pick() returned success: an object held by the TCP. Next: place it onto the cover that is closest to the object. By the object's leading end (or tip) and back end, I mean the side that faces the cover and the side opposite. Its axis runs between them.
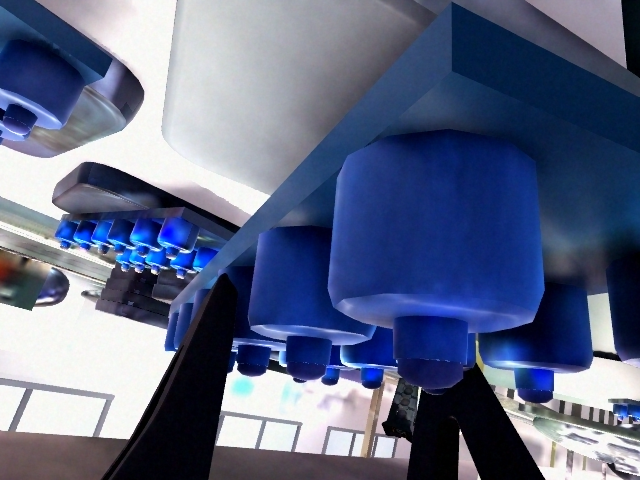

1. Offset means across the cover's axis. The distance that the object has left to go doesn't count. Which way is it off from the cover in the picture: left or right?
Right
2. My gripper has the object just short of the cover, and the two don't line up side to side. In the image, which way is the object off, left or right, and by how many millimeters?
Right, 1.4 mm
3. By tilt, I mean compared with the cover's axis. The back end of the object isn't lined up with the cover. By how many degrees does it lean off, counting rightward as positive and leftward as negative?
+10°
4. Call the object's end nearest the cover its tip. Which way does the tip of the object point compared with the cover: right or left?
Left
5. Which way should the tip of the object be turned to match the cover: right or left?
Right
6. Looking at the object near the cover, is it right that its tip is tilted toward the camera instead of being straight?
No
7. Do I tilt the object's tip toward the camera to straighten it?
Yes.
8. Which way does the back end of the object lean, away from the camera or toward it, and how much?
Toward the camera, 2 degrees.
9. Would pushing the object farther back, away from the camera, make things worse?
No
